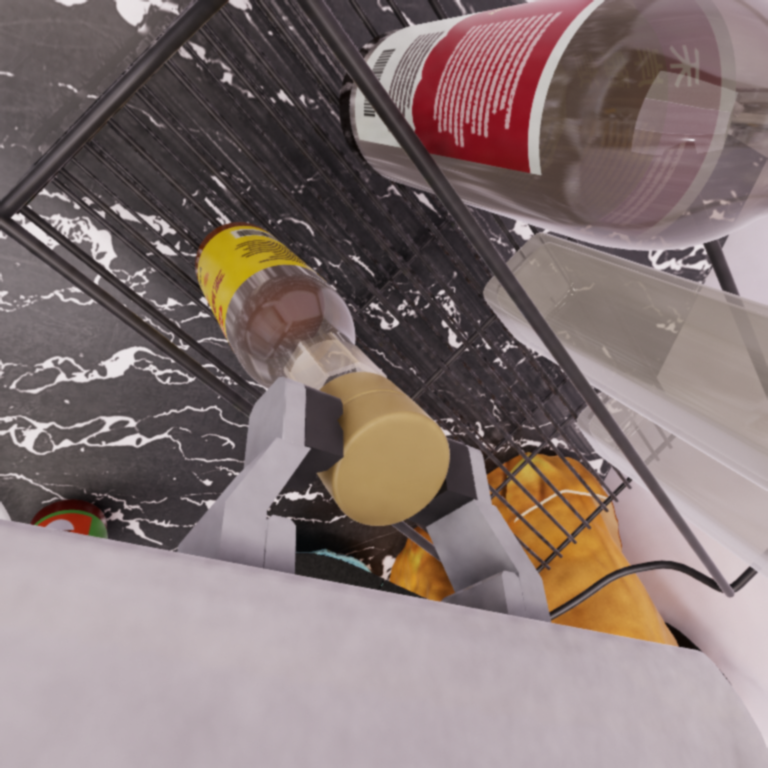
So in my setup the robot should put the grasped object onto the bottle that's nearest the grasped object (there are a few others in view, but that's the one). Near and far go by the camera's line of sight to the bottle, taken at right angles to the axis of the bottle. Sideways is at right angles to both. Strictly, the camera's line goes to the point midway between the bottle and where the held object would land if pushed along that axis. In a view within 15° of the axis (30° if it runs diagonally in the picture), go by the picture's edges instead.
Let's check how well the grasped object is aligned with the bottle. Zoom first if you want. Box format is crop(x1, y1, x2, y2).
crop(240, 280, 460, 500)
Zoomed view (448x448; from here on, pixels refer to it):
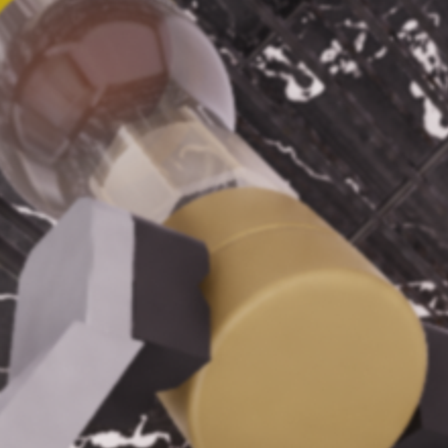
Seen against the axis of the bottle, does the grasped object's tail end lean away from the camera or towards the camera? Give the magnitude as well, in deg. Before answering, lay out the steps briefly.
If it were straight, the grasped object would be seen about 35° from end-on
It's seen about 33° from end-on
Its tail end leans 35 - 33 = 2° towards the camera, so its leading end points away from the camera
Answer: Towards, 2 deg
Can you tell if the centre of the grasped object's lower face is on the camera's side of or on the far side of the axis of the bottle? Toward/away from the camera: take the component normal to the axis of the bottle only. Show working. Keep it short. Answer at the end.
Leading end at x=231, y=293, bottle at x=224, y=254
Gap along the axis ≈ 2.8 mm
Pushed straight on, it lands at x=224, y=283
Its miss has a component of 22.8 px away from the camera
Scale that way ≈ 6.41 px/mm
Offset = 22.8 / 6.41 = 3.6 mm
Answer: Far side
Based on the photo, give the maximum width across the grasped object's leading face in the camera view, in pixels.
231 px
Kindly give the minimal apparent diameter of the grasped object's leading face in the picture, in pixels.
193 px
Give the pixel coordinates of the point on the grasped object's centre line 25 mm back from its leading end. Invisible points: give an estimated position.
x=310, y=386
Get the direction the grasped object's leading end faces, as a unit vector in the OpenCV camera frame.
[-0.39, -0.36, 0.85]
